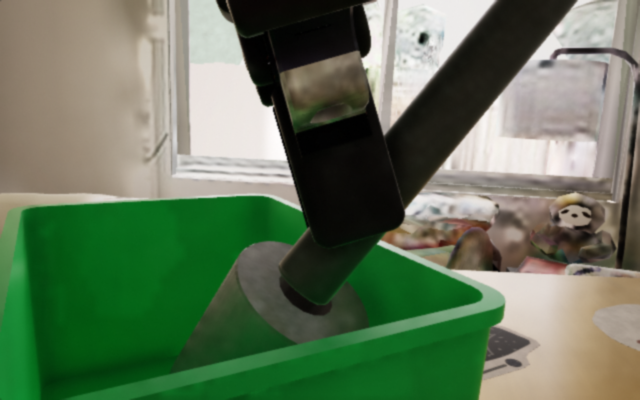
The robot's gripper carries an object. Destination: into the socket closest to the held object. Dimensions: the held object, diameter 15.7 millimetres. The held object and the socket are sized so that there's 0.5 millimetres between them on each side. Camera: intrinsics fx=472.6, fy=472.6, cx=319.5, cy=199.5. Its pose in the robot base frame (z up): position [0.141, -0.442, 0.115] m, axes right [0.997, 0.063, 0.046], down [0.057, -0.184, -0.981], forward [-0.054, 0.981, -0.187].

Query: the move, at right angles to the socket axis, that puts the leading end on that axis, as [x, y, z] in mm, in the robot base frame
[4.0, 9.5, 0.0]

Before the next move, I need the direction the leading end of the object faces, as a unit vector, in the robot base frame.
[-0.59, -0.16, -0.79]

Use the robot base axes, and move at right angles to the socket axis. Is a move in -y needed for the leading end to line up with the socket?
No

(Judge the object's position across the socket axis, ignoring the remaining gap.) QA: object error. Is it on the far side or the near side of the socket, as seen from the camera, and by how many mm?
Near side, 10 mm

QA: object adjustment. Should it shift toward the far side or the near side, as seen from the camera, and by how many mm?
Far side, 10 mm

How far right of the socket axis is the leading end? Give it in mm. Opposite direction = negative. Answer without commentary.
-2

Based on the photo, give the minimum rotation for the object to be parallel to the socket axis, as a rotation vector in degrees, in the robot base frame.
[18, -7, -12]

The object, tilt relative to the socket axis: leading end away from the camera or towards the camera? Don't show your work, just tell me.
Towards

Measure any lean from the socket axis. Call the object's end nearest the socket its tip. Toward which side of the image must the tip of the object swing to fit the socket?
Right

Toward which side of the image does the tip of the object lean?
Left

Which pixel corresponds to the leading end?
(299, 287)

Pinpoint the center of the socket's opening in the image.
(306, 292)

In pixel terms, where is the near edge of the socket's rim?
(295, 307)

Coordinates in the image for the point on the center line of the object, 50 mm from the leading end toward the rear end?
(426, 133)

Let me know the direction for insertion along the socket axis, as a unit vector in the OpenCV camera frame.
[-0.51, 0.77, 0.39]

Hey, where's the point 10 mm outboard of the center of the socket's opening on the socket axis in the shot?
(324, 266)

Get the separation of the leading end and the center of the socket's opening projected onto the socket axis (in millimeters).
7 mm

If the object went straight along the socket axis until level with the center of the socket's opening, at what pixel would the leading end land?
(287, 305)

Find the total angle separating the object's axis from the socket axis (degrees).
22°
